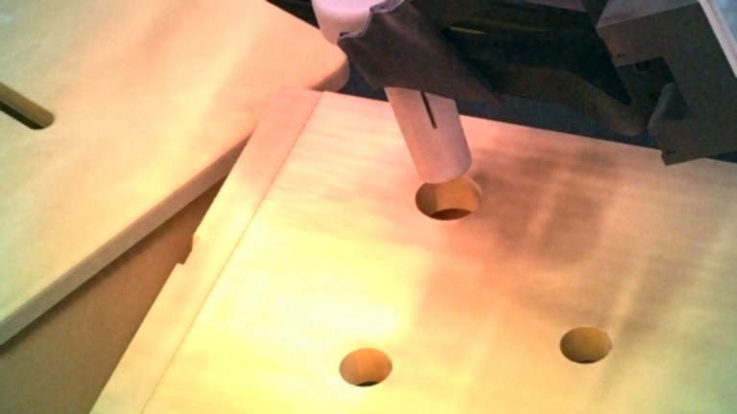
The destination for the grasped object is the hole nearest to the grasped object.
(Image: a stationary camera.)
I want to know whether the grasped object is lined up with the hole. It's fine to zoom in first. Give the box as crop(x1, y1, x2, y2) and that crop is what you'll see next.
crop(360, 50, 570, 260)
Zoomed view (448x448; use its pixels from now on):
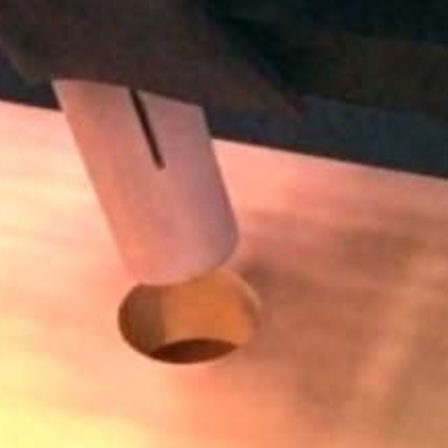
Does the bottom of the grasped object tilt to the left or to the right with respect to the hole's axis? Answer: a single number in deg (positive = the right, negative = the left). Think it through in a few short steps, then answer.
Bottom at (182, 252)
20 mm back along its center line: (132, 107)
If it were straight, that would be at (168, 120)
The difference has a component of 35.1 px to the left
At about 8.95 px/mm, that's 35.1 / 8.95 = 3.9 mm
Its back end leans asin(3.9 / 20) = 11° that way, so its bottom points to the right
So: 11
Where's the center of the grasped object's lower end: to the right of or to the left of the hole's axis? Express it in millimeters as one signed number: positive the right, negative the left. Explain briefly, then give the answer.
Bottom at (182, 252), hole at (188, 314)
Gap along the axis ≈ 10.3 mm
Pushed straight in, it lands at (189, 318)
Its miss has a component of 0.6 px to the right
Scale that way ≈ 8.69 px/mm
Offset = 0.6 / 8.69 = 0.1 mm
So: 0.1
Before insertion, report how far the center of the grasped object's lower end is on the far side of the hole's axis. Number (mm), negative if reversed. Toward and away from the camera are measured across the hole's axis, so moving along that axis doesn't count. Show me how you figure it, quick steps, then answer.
Bottom at (182, 252), hole at (188, 314)
Gap along the axis ≈ 10.3 mm
Pushed straight in, it lands at (189, 318)
Its miss has a component of 3.9 px nearer to the camera
Scale that way ≈ 5.94 px/mm
Offset = 3.9 / 5.94 = 0.7 mm
So: -0.7
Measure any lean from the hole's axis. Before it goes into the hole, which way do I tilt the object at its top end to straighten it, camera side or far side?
Camera side
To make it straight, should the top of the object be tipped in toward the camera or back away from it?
It should be tipped 11 degrees in toward the camera.
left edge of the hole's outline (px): (117, 321)
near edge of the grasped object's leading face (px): (183, 284)
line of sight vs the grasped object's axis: 59 deg
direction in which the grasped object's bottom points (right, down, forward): [0.30, 0.80, 0.52]
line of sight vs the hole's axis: 47 deg
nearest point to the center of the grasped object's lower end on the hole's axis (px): (181, 248)
